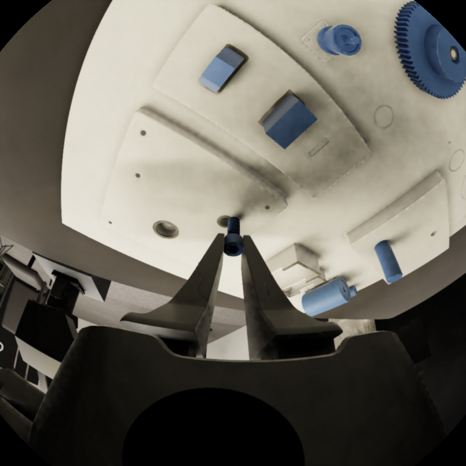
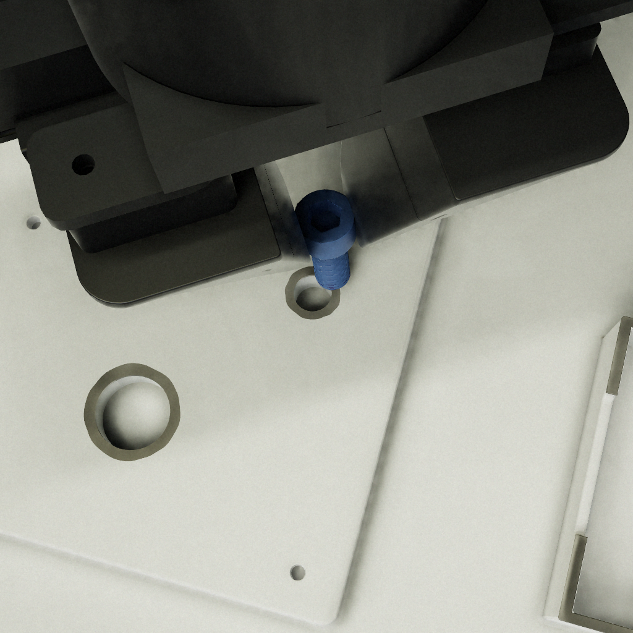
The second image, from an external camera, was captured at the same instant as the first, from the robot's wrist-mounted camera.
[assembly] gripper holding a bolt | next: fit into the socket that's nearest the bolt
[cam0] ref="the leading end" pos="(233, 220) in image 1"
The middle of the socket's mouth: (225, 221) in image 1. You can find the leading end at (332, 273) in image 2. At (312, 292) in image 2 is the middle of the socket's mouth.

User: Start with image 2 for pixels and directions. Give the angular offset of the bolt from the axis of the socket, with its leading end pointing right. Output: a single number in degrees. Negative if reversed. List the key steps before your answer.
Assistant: Leading end at (332, 273)
20 mm back along its center line: (326, 233)
If it were straight, that would be at (330, 245)
The difference has a component of 2.7 px left
At about 4.69 px/mm, that's 2.7 / 4.69 = 0.6 mm
Its rear end leans asin(0.6 / 20) = 2° that way, so its leading end points right
=> +2
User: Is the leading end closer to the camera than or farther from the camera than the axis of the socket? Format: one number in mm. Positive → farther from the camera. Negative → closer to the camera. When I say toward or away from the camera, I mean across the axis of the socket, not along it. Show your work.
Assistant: Image 2: leading end at (332, 273), socket at (312, 292)
Image 1: leading end at (233, 220), socket at (225, 221)
Let g be the gap along the axis, d the offset away from image 2's camera, and s the offset to the right in image 2
s ≈ 5.0 mm
In image 2 it looks 3.8 mm out along the axis: 0.28 g + 0.96 d - 0.03 s = 3.8
In image 1 it looks -1.1 mm out along the axis: 0.72 g - 0.68 d + 0.14 s = -1.1
Solving: g = 1.1 mm, d = 3.8 mm
=> +3.8
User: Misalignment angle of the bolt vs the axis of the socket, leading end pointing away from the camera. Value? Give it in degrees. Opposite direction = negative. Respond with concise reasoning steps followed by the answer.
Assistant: If it were straight, the bolt would be seen about 17° from end-on
It's seen about 26° from end-on
Its rear end leans 26 - 17 = 9° farther from the camera, so its leading end points closer to the camera
=> -9
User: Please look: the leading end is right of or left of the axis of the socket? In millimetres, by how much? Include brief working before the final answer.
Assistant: Leading end at (332, 273), socket at (312, 292)
Gap along the axis ≈ 1.0 mm
Pushed straight in, it lands at (332, 275)
Its miss has a component of 21.7 px right
Scale that way ≈ 4.32 px/mm
Offset = 21.7 / 4.32 = 5.0 mm
=> Right, 5.0 mm
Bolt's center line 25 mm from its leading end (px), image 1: (233, 245)
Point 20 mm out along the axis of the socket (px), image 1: (224, 244)
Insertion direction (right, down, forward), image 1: [0.03, -0.76, 0.65]
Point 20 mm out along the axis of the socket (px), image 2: (309, 266)
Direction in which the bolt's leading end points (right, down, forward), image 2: [0.07, 0.39, 0.92]
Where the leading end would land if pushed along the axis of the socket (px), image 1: (233, 219)
